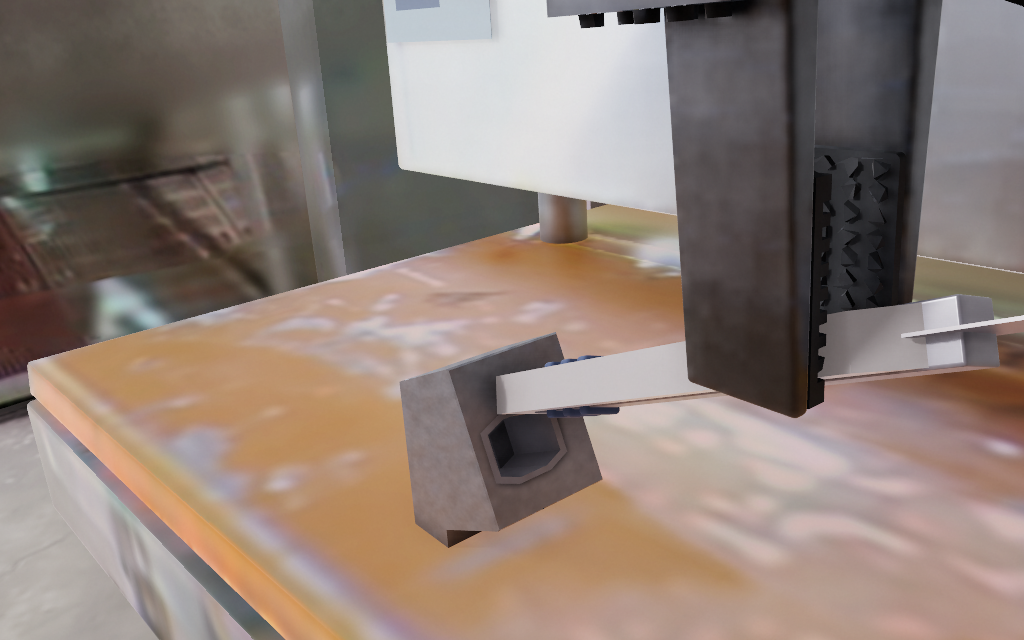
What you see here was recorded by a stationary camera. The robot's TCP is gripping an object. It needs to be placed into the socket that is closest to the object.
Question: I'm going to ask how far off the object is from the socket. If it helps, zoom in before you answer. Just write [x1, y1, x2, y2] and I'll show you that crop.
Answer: [360, 240, 680, 560]
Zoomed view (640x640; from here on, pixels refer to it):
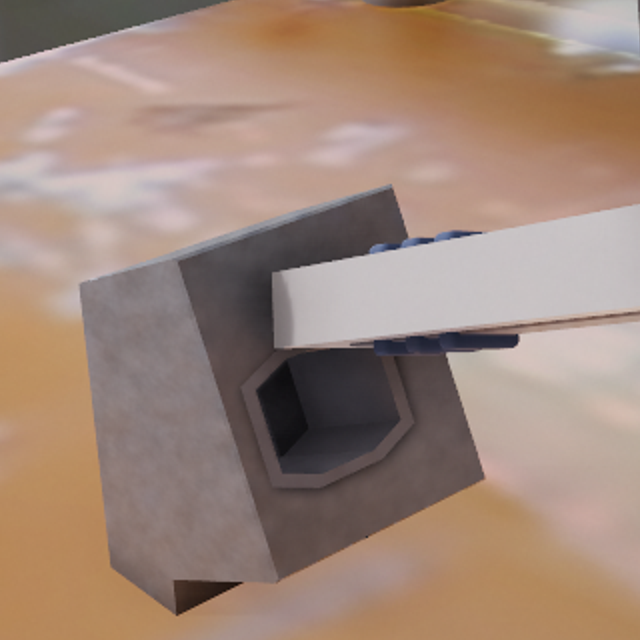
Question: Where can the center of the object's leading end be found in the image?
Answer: (333, 310)
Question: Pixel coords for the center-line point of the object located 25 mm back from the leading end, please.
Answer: (442, 295)
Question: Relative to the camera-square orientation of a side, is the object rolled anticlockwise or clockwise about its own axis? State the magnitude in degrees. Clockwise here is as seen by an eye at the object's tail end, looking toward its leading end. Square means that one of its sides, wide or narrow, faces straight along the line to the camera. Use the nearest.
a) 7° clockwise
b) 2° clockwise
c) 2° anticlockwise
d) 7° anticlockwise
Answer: a
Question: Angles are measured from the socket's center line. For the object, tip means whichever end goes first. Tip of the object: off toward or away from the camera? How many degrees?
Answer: Away, 2°
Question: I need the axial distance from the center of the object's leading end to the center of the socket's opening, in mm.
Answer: 1 mm
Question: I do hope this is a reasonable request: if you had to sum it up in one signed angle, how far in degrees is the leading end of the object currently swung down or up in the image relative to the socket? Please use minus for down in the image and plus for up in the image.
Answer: +2°
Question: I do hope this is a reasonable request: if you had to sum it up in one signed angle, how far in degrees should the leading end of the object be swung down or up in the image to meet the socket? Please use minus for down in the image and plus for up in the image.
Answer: -2°
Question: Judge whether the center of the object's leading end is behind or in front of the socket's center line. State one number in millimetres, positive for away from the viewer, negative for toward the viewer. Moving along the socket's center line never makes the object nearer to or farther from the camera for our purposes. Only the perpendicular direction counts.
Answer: 2
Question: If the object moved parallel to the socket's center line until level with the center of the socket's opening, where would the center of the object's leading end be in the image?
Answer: (328, 311)
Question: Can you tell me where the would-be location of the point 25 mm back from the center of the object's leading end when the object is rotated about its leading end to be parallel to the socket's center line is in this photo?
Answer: (448, 289)
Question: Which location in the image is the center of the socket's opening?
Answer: (330, 405)
